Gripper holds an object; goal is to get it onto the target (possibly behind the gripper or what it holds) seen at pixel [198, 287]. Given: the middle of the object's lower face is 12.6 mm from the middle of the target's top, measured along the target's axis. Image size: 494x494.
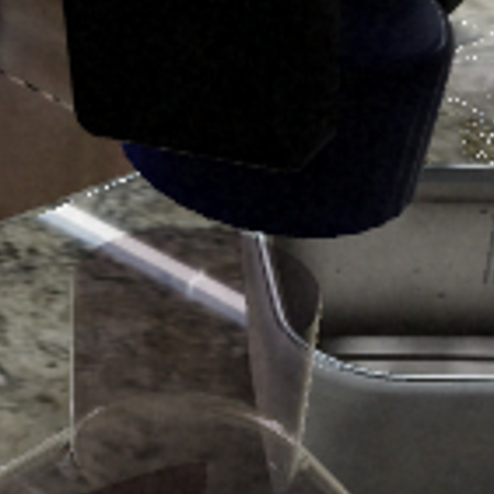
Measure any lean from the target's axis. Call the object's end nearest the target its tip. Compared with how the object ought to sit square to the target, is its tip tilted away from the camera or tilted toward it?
Away from the camera

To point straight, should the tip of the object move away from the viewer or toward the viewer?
toward

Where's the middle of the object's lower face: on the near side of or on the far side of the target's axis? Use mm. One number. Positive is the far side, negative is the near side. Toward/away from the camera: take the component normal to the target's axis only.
7.5

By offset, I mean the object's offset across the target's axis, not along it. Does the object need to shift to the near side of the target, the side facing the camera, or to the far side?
near

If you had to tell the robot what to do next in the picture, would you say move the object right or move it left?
I'd say move it left.

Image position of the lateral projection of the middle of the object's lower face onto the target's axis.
(206, 175)

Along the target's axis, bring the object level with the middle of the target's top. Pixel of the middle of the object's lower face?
(259, 256)

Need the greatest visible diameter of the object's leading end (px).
306 px

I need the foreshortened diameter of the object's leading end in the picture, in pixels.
157 px

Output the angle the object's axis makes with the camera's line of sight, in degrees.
60 degrees

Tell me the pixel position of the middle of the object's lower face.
(270, 148)
